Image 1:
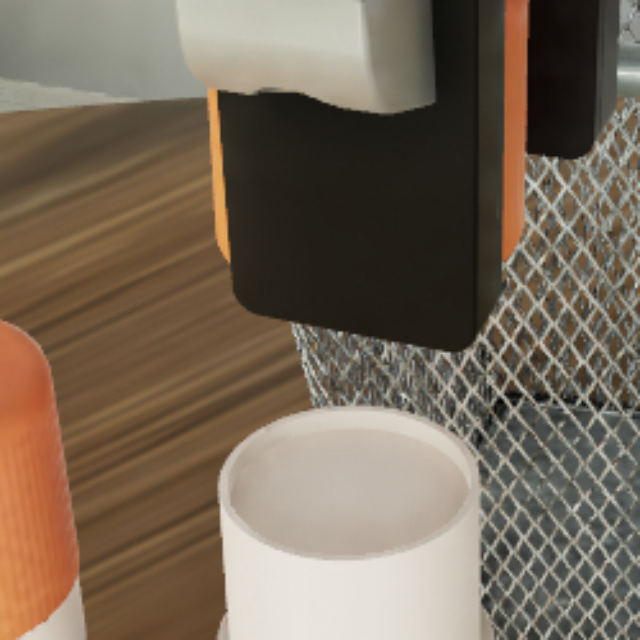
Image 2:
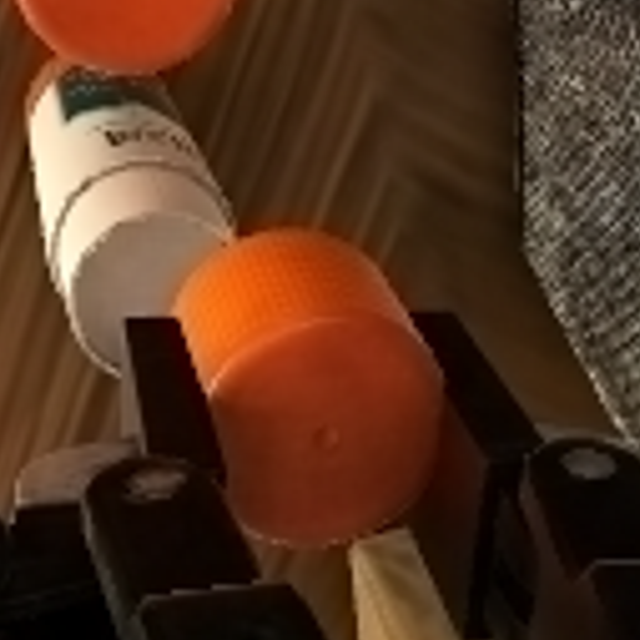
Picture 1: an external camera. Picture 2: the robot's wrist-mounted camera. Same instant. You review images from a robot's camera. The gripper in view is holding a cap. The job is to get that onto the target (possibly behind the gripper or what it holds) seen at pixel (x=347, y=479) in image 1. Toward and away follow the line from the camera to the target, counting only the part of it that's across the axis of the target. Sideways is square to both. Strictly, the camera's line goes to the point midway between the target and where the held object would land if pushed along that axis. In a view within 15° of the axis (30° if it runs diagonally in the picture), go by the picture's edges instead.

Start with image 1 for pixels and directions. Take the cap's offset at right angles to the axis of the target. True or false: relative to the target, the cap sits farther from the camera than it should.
True
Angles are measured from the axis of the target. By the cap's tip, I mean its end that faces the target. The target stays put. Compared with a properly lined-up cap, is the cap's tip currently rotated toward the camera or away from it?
The tip is rotated 2° away from the camera.
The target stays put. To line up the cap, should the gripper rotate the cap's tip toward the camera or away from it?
Rotate the tip 2° toward the camera.
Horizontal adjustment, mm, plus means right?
-3 mm
